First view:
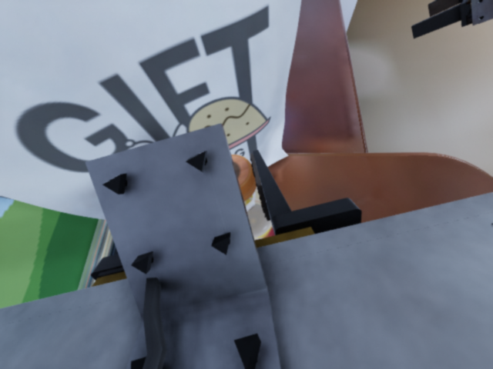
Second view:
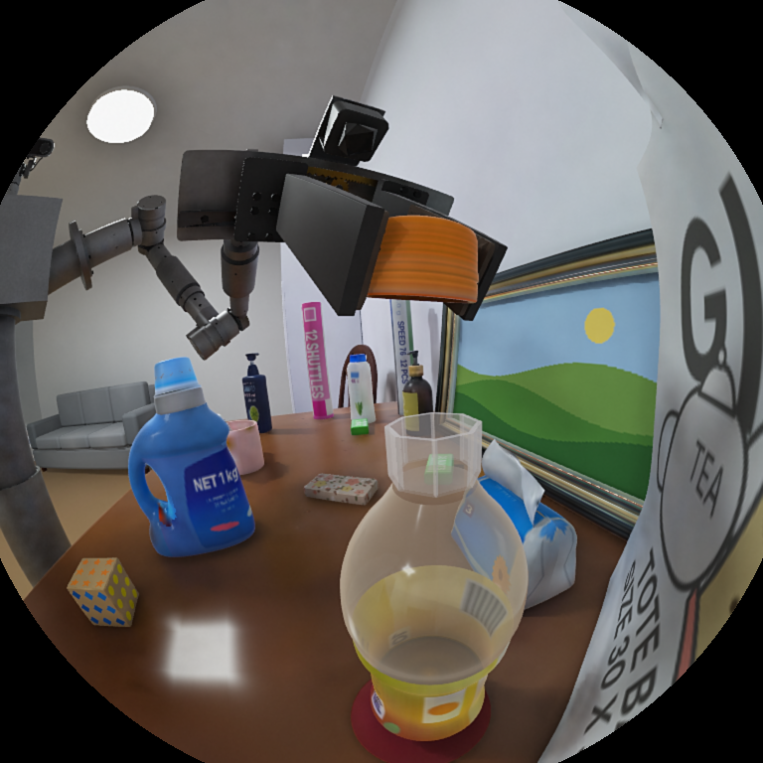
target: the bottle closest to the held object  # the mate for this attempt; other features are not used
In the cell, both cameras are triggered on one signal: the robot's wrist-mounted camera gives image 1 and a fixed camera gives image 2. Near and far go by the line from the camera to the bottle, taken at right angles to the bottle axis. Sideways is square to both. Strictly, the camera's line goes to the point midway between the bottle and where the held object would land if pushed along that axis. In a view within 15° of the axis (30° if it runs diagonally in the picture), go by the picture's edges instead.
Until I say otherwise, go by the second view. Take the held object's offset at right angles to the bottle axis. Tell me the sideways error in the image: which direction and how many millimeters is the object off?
Left, 2.2 mm
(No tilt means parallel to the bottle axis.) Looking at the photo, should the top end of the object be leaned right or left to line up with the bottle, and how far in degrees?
Left, 7.6°
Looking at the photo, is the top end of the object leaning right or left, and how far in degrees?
Right, 7.6°
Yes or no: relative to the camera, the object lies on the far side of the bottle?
Yes
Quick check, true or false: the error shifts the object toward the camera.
False
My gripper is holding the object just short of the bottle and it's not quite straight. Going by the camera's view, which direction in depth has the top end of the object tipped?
Toward the camera
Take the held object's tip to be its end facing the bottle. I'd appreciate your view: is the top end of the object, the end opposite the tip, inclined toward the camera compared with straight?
Yes
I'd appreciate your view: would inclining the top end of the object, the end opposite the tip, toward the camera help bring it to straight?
No
